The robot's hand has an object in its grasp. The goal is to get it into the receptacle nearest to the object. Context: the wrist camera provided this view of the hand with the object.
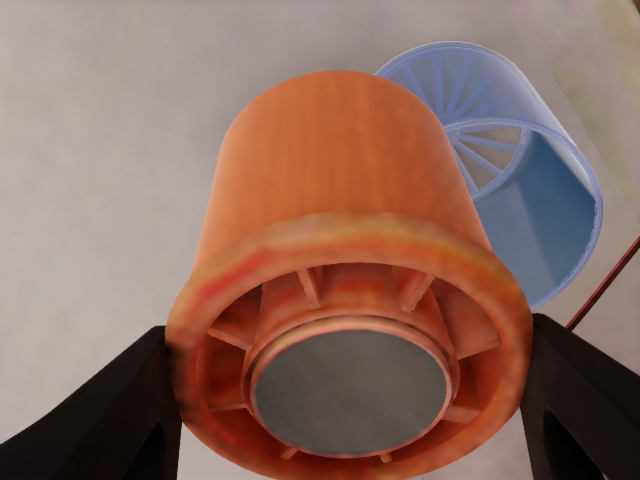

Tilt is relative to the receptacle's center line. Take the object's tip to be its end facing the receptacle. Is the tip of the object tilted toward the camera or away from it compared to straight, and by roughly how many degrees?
Toward the camera, 6°
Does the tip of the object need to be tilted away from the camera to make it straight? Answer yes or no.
yes
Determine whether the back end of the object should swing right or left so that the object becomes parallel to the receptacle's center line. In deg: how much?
right, 1 deg
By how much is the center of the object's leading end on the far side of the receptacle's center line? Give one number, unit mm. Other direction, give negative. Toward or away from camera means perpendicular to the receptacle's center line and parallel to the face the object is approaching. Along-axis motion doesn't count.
-24
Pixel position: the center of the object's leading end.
(335,177)
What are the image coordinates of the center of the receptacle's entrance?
(477,232)
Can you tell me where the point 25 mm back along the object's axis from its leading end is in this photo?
(340,252)
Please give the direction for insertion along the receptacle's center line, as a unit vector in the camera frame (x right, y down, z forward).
[-0.02, -0.55, 0.84]
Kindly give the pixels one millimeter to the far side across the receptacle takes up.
3.6
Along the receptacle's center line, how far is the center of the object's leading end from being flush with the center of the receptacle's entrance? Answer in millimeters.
3 mm
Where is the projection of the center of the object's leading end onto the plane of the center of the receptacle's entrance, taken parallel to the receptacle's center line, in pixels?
(334,170)
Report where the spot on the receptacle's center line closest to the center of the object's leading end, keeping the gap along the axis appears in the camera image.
(480,239)
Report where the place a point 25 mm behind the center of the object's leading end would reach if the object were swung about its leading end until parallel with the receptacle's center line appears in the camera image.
(339,241)
